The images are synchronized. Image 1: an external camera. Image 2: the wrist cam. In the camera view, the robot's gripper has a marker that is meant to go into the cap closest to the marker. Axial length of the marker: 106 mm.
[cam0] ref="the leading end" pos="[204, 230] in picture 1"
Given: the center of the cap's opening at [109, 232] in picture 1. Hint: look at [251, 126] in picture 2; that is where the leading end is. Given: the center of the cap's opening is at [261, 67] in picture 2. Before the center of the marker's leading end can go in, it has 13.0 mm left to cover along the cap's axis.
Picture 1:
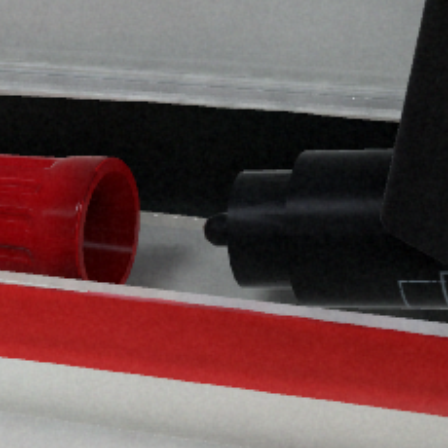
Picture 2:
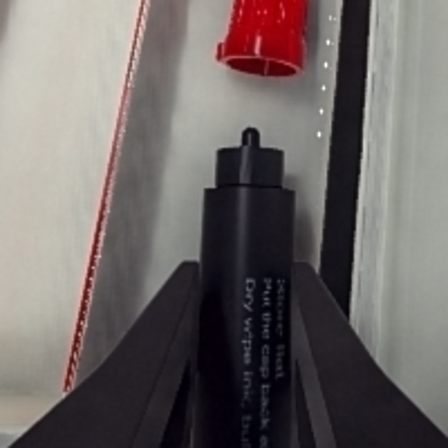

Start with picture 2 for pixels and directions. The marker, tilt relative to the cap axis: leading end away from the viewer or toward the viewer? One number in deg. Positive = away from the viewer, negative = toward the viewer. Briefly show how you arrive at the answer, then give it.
If it were straight, the marker would be seen about 82° from end-on
It's seen about 80° from end-on
Its tail end leans 82 - 80 = 2° toward the viewer, so its leading end points away from the viewer
Answer: 2

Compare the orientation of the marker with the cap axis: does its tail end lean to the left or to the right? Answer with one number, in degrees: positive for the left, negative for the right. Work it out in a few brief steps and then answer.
Leading end at [251, 126]
50 mm back along its center line: [242, 413]
If it were straight, that would be at [211, 408]
The difference has a component of 31.7 px to the right
At about 5.7 px/mm, that's 31.7 / 5.7 = 5.6 mm
Its tail end leans asin(5.6 / 50) = 6° that way, so its leading end points to the left
Answer: -6

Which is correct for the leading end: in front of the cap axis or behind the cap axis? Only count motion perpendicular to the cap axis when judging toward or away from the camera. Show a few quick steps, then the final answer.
Picture 2: leading end at [251, 126], cap at [261, 67]
Picture 1: leading end at [204, 230], cap at [109, 232]
Let g be the gap along the axis, d the offset away from picture 2's camera, and s the offset to the right in picture 2
s ≈ -0.4 mm
In picture 2 it looks 12.1 mm out along the axis: 0.97 g + 0.23 d = 12.1
In picture 1 it looks -1.4 mm across the axis (down is positive): 0.74 d - 0.67 s = -1.4
Solving: g = 13.0 mm, d = -2.3 mm
Answer: In front
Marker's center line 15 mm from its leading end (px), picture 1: [327, 229]
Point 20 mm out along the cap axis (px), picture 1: [264, 248]
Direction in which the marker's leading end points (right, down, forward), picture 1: [-0.93, -0.01, 0.36]
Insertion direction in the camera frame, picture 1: [-0.90, -0.12, 0.41]
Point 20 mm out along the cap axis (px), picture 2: [248, 162]
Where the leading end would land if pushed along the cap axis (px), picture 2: [259, 64]
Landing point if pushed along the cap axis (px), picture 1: [104, 219]
